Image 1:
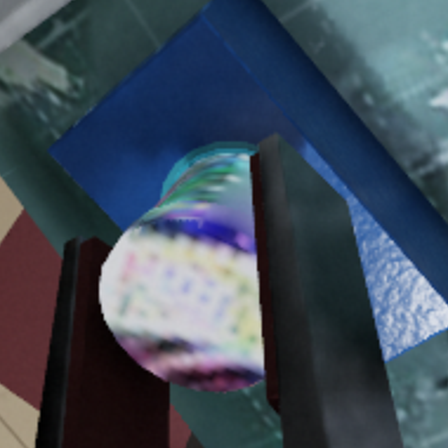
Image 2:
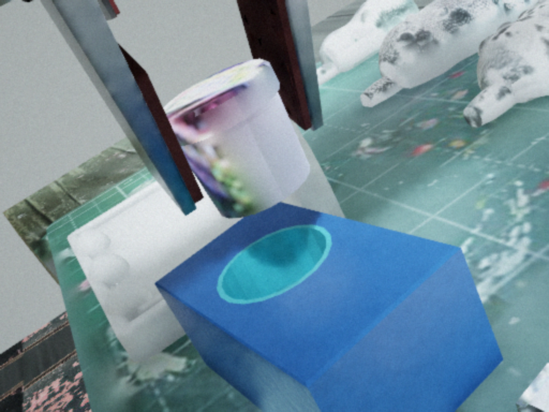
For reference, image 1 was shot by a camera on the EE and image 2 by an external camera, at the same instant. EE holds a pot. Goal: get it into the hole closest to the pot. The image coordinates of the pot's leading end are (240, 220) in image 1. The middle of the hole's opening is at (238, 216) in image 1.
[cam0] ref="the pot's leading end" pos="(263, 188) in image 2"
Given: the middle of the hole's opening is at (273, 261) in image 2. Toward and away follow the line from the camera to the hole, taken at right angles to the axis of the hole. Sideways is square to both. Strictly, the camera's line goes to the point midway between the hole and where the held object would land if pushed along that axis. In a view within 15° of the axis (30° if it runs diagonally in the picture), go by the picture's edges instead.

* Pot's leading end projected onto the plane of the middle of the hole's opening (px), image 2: (290, 239)
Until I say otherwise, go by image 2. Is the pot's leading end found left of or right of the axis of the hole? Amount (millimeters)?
Right, 7 mm
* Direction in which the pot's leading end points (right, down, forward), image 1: [0.23, -0.47, 0.85]
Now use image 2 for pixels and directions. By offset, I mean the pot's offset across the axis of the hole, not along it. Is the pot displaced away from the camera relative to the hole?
Yes
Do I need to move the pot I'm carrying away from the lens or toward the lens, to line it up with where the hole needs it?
I need to move it toward the lens.
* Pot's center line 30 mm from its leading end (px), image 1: (196, 310)
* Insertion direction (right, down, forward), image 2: [0.42, 0.82, 0.39]
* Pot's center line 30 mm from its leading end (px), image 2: (212, 92)
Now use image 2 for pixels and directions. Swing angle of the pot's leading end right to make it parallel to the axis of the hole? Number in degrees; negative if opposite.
-1
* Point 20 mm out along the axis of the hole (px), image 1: (216, 264)
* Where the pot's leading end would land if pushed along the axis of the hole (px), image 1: (258, 180)
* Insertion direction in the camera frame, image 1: [0.22, -0.46, 0.86]
